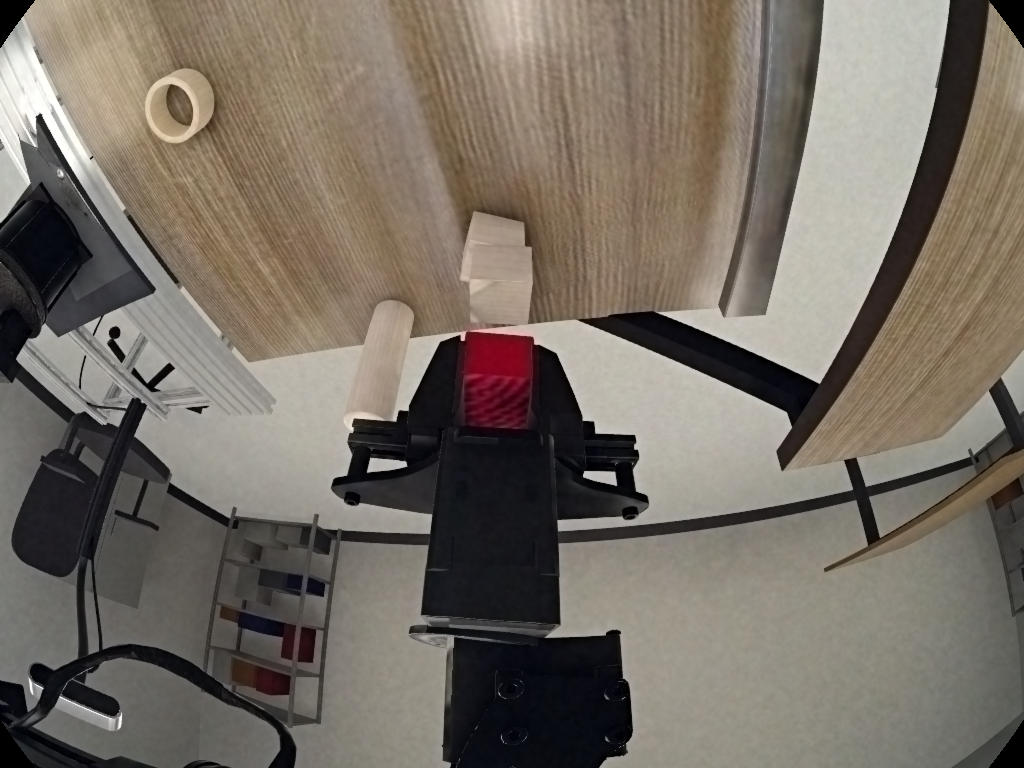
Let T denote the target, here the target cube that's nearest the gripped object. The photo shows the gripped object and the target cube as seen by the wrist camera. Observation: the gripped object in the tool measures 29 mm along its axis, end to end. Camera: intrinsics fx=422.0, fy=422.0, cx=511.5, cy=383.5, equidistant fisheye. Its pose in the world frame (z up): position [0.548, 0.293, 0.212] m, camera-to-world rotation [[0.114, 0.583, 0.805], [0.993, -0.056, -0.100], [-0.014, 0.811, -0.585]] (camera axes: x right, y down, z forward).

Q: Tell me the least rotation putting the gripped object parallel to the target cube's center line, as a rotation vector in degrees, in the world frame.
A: [3, 17, 0]
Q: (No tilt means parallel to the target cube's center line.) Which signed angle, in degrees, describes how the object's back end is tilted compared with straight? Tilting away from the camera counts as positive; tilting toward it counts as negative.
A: -17.7°
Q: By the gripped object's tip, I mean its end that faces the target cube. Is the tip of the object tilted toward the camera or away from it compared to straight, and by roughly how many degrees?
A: Away from the camera, 17.7°
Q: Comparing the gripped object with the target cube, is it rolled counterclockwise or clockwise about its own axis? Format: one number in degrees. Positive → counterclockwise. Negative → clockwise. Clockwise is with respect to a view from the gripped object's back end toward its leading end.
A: -2.4
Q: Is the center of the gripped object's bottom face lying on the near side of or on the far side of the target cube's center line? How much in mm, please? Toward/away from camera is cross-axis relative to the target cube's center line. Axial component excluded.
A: 0.1 mm to the near side
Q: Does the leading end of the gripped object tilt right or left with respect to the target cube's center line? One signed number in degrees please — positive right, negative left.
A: -0.2
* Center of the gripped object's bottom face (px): (497, 362)
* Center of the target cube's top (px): (499, 303)
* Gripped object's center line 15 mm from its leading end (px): (496, 383)
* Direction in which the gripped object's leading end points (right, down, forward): [-0.01, -0.60, 0.80]
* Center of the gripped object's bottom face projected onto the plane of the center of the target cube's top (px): (500, 303)
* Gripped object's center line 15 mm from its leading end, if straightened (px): (496, 390)
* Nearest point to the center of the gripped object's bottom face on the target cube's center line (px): (497, 362)
